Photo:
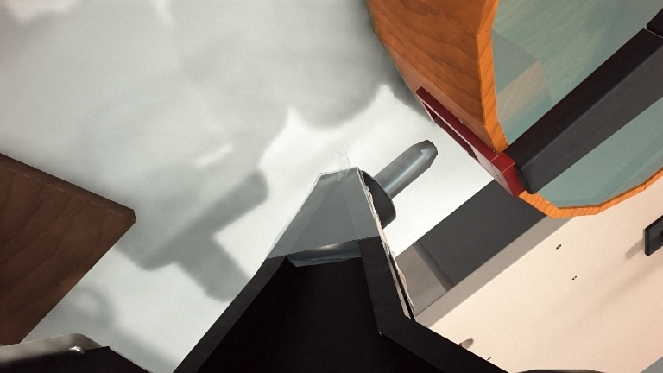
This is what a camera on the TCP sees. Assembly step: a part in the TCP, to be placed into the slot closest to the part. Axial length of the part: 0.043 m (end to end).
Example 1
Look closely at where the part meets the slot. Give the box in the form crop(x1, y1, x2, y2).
crop(340, 10, 540, 210)
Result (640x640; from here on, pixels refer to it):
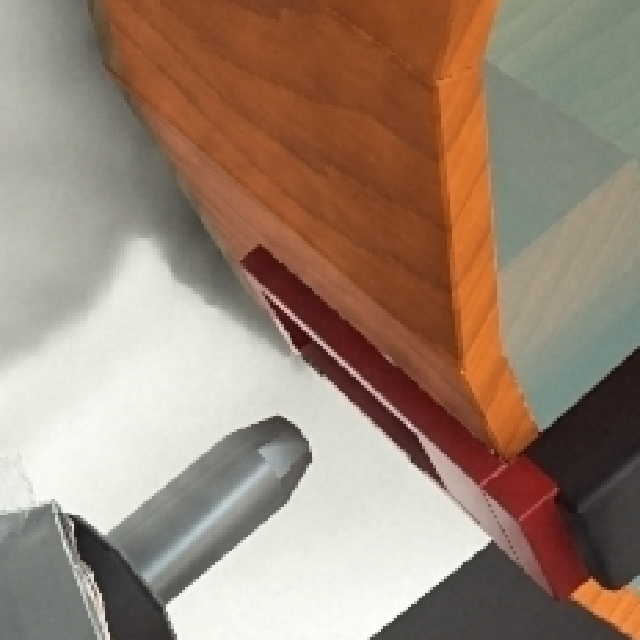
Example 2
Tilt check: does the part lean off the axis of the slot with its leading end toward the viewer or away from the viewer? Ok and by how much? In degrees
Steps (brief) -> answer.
If it were straight, the part would be seen about 86° from end-on
It's seen about 68° from end-on
Its rear end leans 86 - 68 = 18° toward the viewer, so its leading end points away from the viewer
Answer: away, 18°
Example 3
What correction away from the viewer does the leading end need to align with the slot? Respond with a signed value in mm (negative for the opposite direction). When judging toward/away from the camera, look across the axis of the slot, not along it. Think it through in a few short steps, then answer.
Leading end at (293, 436), slot at (353, 388)
Gap along the axis ≈ 8.5 mm
Pushed straight in, it lands at (366, 374)
Its miss has a component of 18.9 px toward the viewer
Scale that way ≈ 1.41 px/mm
Offset = 18.9 / 1.41 = 13.4 mm
Answer: +13.4
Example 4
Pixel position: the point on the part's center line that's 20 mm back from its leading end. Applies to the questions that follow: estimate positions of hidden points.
(128, 574)
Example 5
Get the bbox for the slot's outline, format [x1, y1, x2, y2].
[266, 293, 445, 487]
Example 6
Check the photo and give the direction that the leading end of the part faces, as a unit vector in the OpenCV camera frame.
[0.76, -0.62, 0.19]
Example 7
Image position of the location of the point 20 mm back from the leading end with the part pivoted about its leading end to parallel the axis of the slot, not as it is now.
(123, 580)
